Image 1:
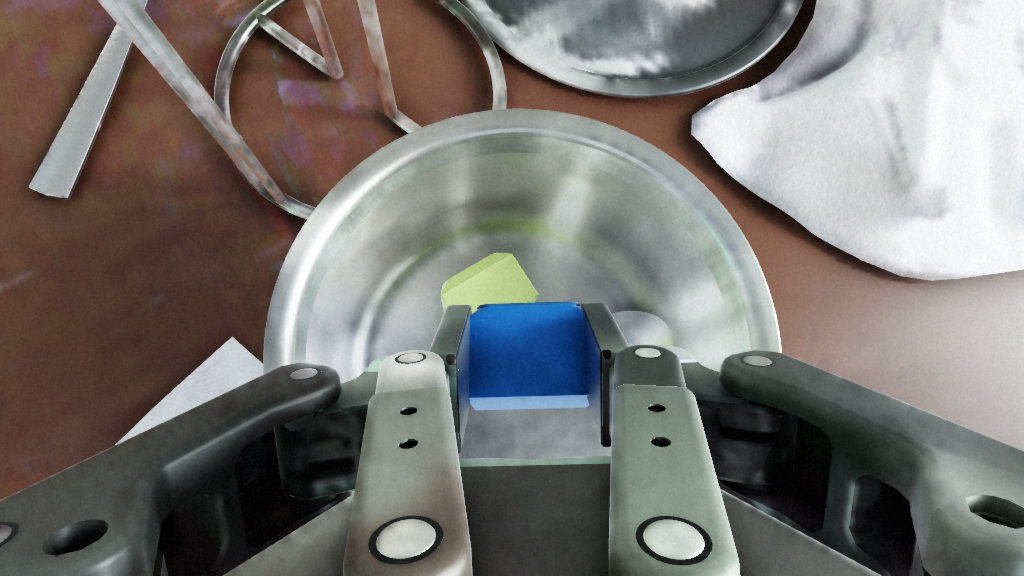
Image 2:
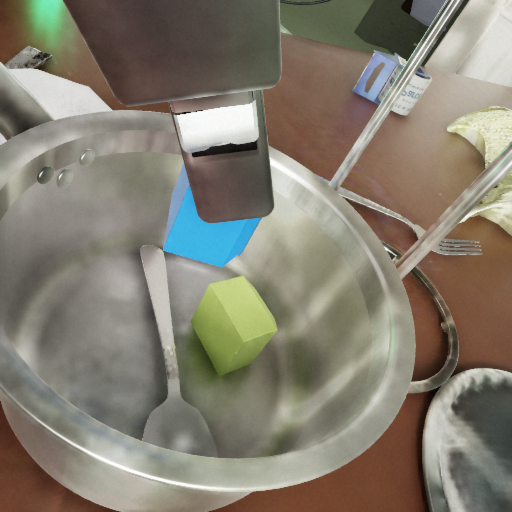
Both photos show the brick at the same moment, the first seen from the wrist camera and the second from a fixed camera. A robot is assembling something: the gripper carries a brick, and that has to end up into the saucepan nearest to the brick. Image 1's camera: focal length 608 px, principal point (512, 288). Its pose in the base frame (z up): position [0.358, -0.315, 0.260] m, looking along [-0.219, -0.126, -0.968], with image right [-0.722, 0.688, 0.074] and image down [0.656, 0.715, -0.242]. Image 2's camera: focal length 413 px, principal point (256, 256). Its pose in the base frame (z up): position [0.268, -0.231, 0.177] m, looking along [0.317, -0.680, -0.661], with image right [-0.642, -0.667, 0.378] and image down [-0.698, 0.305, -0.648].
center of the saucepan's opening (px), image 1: (529, 344)
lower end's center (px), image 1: (529, 372)
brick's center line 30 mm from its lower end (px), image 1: (529, 353)
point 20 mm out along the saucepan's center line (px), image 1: (537, 333)
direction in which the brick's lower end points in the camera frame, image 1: [0.03, 0.28, 0.96]
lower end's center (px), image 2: (198, 229)
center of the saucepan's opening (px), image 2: (219, 241)
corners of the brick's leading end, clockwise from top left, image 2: (171, 193), (226, 212), (228, 270), (162, 251)
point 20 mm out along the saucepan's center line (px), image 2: (239, 199)
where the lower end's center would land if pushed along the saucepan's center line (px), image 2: (196, 234)
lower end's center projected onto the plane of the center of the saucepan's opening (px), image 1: (528, 372)
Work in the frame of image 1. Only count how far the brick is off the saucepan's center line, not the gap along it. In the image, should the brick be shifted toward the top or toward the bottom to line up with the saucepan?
Toward the top
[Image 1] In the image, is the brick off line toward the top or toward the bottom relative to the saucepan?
Toward the bottom
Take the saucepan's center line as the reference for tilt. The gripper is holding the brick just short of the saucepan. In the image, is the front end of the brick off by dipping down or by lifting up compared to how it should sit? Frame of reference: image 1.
down
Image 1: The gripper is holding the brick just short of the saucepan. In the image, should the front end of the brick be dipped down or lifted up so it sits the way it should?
up
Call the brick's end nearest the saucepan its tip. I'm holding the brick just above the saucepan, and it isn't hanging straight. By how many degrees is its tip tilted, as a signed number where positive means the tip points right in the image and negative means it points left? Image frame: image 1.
6°
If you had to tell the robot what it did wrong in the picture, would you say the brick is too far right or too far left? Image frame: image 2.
I'd say it's too far left.
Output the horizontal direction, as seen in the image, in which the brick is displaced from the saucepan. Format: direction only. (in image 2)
left
